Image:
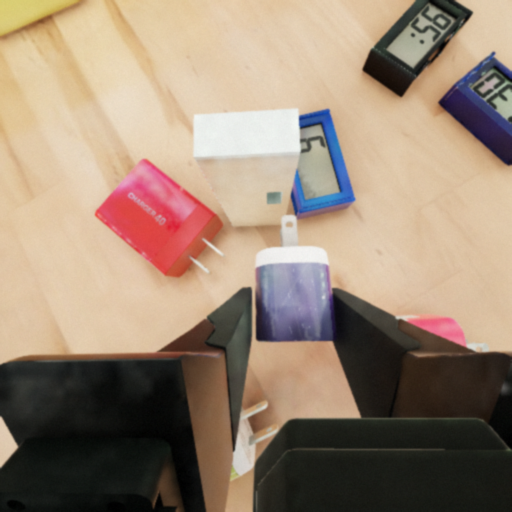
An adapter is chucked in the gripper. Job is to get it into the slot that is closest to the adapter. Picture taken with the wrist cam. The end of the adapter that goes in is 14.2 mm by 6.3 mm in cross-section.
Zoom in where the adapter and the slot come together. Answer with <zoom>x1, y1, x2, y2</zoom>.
<zoom>150, 110, 360, 320</zoom>
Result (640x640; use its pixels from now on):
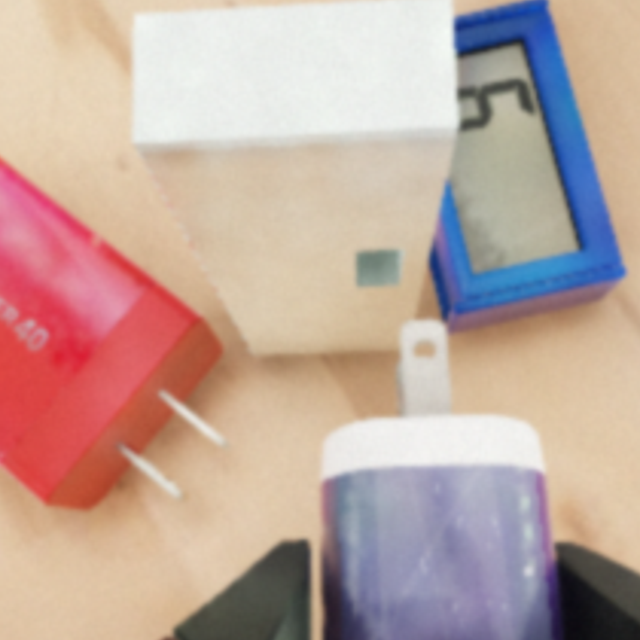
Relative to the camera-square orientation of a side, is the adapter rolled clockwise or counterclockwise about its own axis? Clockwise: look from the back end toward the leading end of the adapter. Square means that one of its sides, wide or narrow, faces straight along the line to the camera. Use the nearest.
clockwise
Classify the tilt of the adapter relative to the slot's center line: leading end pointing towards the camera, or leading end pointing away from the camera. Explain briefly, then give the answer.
If it were straight, the adapter would be seen about 75° from end-on
It's seen about 65° from end-on
Its back end leans 75 - 65 = 10° towards the camera, so its leading end points away from the camera
Final answer: away
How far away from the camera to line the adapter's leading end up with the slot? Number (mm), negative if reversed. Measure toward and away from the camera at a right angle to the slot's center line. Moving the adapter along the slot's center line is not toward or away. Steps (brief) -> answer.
Leading end at (418, 340), slot at (378, 269)
Gap along the axis ≈ 10.9 mm
Pushed straight in, it lands at (415, 271)
Its miss has a component of 4.0 px away from the camera
Scale that way ≈ 2.4 px/mm
Offset = 4.0 / 2.4 = 1.7 mm
Final answer: -1.7
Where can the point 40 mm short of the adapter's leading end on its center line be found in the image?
(434, 615)
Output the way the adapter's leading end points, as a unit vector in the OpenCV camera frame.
[-0.01, -0.95, 0.30]
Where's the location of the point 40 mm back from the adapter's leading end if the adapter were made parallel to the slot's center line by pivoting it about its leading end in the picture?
(431, 615)
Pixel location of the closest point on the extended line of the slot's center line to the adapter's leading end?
(381, 340)
